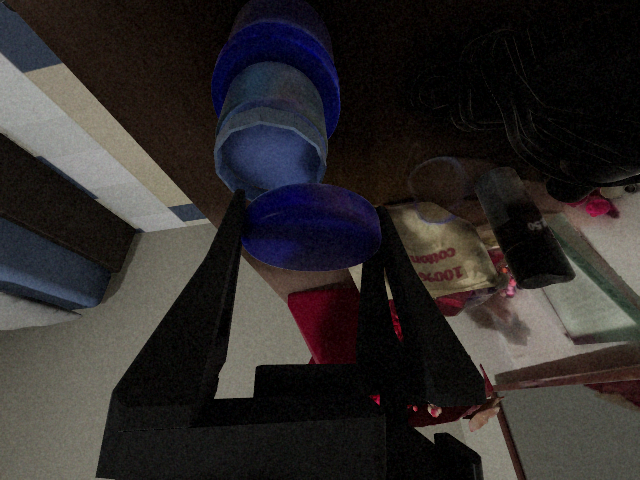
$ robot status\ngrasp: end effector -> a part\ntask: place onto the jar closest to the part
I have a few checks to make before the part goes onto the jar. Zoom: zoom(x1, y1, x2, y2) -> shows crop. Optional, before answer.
zoom(140, 0, 470, 330)
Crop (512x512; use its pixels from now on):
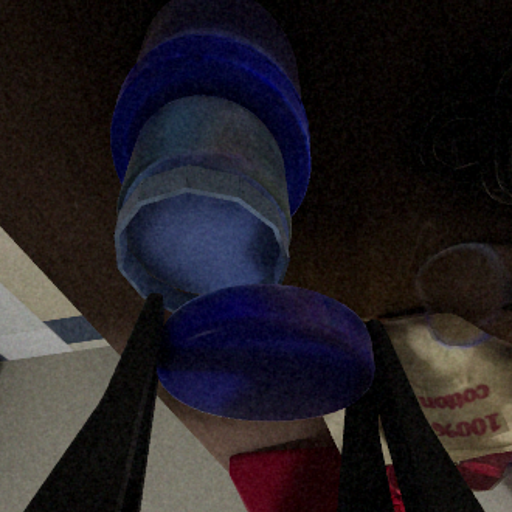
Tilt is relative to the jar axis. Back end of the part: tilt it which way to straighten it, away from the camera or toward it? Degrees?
Toward the camera, 4°
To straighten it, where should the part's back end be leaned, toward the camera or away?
It should be leaned toward the camera.
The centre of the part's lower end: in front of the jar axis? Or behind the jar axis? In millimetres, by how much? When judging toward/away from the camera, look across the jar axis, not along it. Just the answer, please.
behind, 3.0 mm
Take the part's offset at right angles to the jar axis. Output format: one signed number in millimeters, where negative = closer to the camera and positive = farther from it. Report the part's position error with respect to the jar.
3.0
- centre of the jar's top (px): (204, 265)
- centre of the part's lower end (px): (265, 345)
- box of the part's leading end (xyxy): [162, 279, 365, 388]
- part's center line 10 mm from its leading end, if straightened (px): (266, 375)
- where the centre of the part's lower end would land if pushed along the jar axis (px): (263, 275)
